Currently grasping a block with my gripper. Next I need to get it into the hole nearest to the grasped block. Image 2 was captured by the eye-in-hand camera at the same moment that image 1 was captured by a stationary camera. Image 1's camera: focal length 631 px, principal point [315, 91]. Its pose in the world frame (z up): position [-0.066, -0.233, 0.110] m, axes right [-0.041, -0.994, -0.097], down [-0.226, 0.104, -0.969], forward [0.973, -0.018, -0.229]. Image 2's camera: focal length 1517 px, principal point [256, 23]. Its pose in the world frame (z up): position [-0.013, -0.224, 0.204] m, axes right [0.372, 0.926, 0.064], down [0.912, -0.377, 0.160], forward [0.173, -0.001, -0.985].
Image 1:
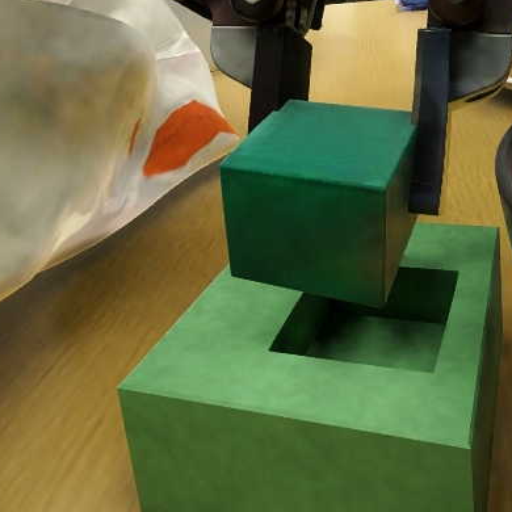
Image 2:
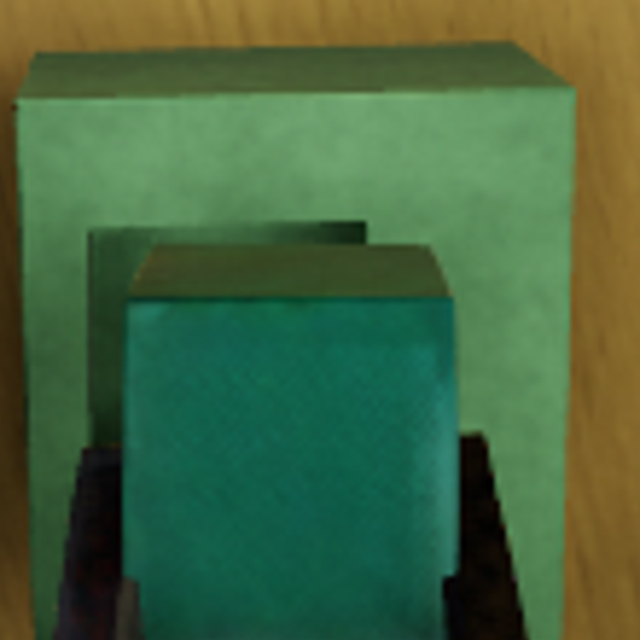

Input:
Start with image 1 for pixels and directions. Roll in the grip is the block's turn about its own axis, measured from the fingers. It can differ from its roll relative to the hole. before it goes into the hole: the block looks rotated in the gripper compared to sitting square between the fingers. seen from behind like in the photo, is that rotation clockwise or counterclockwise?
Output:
clockwise
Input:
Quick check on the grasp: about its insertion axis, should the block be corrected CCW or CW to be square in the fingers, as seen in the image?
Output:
CCW
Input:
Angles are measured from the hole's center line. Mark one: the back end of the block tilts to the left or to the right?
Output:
right
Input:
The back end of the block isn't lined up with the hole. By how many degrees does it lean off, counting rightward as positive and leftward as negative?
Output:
+4°
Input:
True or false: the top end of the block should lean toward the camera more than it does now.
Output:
False
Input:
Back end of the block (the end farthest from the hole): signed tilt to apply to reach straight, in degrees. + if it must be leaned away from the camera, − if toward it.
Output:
7°
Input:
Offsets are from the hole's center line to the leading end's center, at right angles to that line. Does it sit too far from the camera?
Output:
No.
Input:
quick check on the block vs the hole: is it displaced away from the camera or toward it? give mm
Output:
toward the camera, 1.6 mm
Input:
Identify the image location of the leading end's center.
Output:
[331, 242]
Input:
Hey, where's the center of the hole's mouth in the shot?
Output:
[370, 307]
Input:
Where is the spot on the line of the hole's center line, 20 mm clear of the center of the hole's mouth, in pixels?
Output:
[363, 222]
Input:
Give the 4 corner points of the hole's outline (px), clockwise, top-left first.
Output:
[323, 260], [459, 271], [436, 374], [265, 351]
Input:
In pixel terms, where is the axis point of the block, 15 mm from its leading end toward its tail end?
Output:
[330, 178]
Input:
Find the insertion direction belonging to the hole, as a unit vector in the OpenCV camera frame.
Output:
[0.10, 0.97, 0.23]
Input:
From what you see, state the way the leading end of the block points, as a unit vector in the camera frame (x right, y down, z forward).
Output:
[0.02, 0.94, 0.35]
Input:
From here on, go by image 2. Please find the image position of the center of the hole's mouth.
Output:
[229, 372]
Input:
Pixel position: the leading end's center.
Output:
[292, 399]
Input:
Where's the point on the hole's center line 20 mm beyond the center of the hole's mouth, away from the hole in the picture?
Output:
[238, 445]
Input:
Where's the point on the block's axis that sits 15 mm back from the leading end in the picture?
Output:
[288, 447]
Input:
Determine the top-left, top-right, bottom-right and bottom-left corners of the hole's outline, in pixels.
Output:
[83, 228], [370, 220], [368, 511], [91, 522]
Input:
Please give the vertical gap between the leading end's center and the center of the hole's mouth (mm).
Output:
17.0
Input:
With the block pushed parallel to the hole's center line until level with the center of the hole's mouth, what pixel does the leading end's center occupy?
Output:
[279, 341]
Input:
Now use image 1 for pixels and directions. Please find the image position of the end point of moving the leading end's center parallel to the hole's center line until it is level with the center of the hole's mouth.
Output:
[339, 314]
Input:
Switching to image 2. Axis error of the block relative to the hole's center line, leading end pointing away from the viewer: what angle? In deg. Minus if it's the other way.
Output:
6
